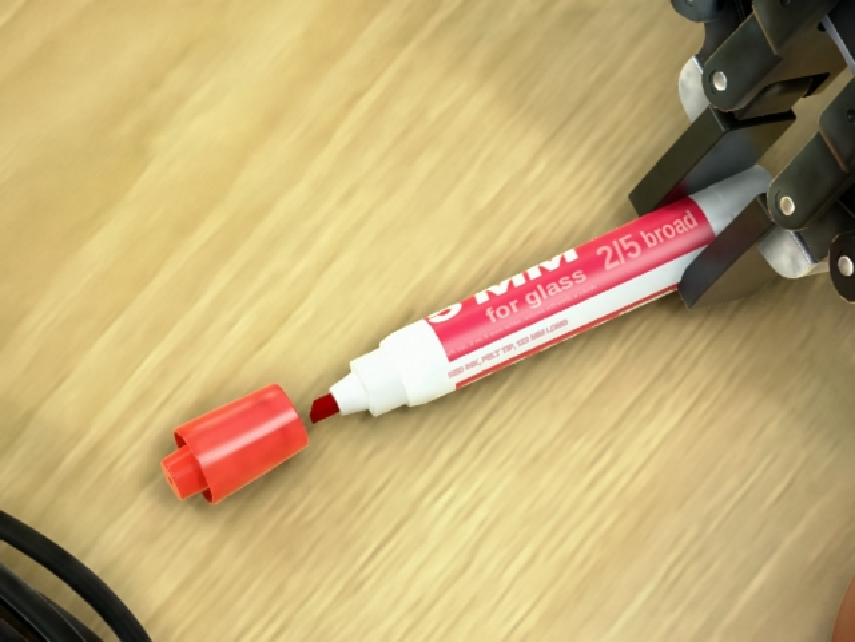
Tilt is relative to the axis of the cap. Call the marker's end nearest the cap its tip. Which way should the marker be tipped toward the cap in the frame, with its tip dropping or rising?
dropping

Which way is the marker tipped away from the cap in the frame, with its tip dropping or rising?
rising

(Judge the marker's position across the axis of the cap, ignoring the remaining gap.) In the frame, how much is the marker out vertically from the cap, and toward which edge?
2.3 mm, toward the bottom edge

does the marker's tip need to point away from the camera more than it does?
no
